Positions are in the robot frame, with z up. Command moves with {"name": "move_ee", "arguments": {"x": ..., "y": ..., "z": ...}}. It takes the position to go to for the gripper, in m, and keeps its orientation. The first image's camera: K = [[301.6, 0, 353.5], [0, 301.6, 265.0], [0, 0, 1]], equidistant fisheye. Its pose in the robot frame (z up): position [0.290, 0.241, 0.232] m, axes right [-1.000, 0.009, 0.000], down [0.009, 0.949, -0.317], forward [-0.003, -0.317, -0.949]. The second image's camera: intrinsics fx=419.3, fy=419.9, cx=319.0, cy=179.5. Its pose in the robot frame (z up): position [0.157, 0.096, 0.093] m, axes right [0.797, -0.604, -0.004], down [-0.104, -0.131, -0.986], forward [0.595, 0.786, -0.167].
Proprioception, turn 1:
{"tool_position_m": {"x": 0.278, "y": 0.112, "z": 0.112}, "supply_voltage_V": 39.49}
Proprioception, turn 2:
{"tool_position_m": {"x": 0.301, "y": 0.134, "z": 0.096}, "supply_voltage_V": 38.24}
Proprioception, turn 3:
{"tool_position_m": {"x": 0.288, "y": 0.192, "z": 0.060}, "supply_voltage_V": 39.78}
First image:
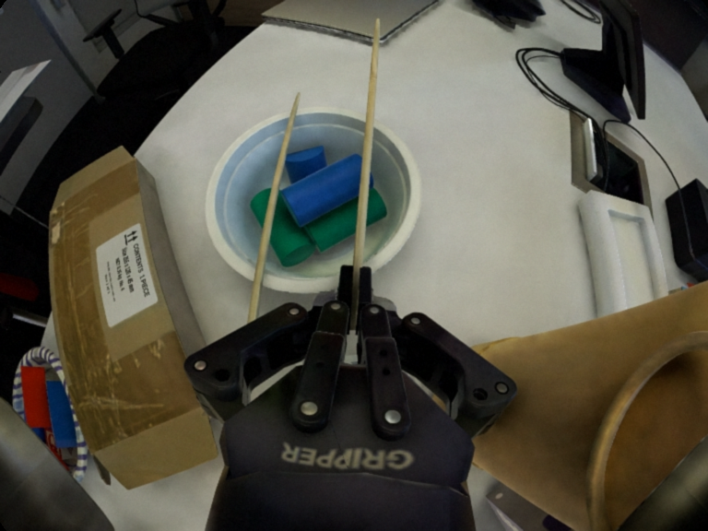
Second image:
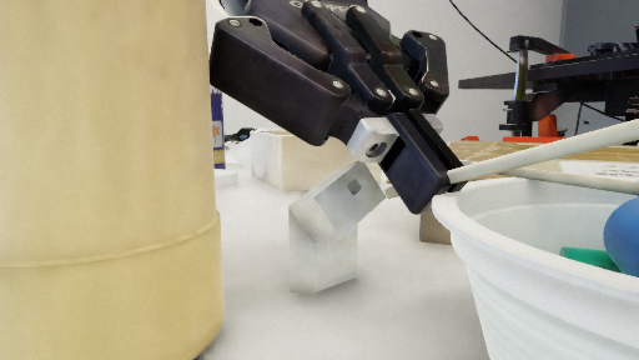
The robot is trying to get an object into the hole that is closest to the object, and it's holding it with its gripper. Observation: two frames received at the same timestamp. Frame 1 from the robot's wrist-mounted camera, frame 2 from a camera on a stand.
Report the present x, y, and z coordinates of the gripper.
{"x": 0.288, "y": 0.192, "z": 0.060}
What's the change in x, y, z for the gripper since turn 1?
{"x": 0.010, "y": 0.080, "z": -0.052}
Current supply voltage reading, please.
39.78 V
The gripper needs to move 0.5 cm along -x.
{"name": "move_ee", "arguments": {"x": 0.283, "y": 0.192, "z": 0.060}}
